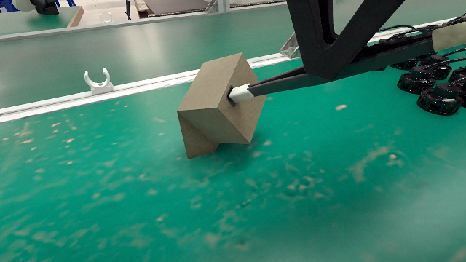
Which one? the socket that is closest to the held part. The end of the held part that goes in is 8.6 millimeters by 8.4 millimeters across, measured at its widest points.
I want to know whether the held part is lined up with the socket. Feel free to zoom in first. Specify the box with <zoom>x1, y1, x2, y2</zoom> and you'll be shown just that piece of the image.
<zoom>200, 50, 300, 150</zoom>
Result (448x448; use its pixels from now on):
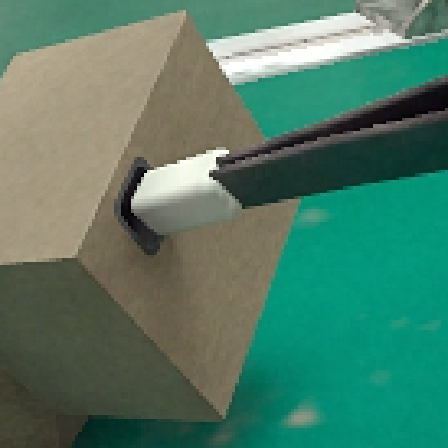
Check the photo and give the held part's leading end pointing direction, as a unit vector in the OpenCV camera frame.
[-0.64, 0.05, 0.76]
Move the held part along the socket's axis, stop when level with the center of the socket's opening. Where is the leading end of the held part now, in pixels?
(146, 205)
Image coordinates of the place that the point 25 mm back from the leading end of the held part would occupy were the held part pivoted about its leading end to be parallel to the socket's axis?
(286, 188)
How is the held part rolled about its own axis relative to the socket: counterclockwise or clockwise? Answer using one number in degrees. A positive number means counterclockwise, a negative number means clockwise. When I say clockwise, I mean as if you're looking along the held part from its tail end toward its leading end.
1
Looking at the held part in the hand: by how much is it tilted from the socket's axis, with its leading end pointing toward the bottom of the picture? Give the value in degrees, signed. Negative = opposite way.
6
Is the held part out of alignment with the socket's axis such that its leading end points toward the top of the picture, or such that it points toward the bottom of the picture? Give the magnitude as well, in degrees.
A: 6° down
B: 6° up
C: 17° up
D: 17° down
A
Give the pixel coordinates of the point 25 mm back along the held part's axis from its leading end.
(264, 174)
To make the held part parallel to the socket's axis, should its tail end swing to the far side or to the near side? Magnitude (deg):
11° to the far side
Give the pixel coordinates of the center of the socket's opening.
(145, 207)
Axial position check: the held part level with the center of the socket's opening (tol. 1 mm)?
Yes
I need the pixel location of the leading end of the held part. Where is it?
(150, 205)
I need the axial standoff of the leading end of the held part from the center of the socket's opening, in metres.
0.0009
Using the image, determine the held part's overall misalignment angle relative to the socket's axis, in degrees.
13
